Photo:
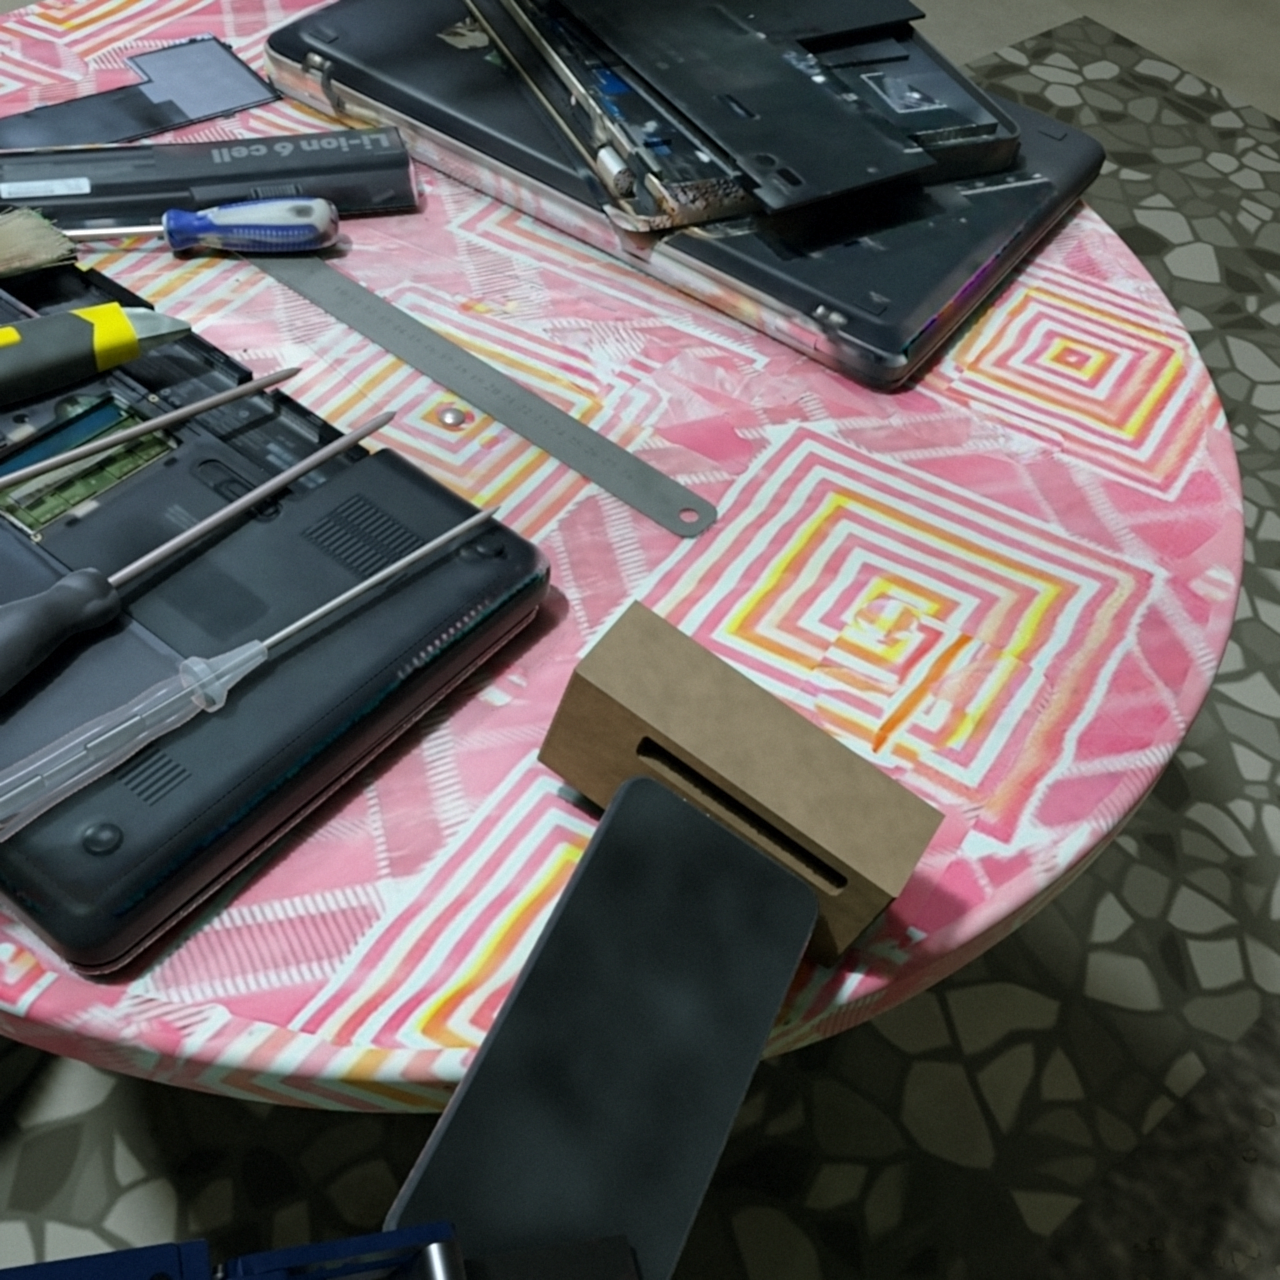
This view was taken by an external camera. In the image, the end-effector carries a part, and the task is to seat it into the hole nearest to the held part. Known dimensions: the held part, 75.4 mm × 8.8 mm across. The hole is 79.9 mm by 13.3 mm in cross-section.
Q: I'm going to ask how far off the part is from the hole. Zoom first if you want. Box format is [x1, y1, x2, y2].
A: [290, 560, 970, 1240]
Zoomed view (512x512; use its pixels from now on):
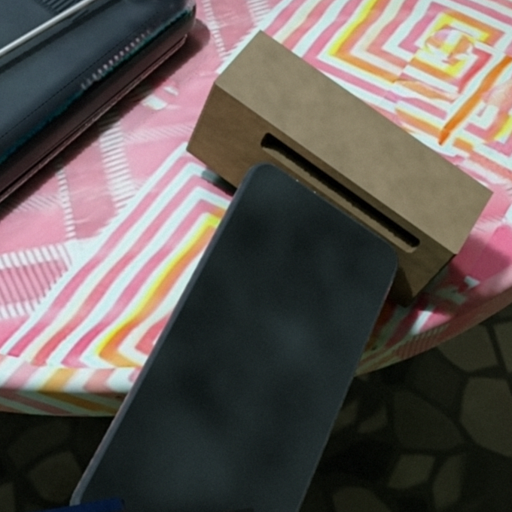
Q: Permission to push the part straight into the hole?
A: No. Swing the part's back end 9° left, pivoting on its leading end. Roll it 11° counterclockwise, as seen from its back end. Then slide it straight in.
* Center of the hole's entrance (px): (338, 192)
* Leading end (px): (329, 206)
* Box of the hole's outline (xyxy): [258, 130, 422, 255]
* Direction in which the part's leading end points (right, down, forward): [0.40, -0.68, 0.61]
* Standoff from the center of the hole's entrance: 8 mm
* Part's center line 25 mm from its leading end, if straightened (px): (299, 248)
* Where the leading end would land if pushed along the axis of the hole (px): (338, 192)
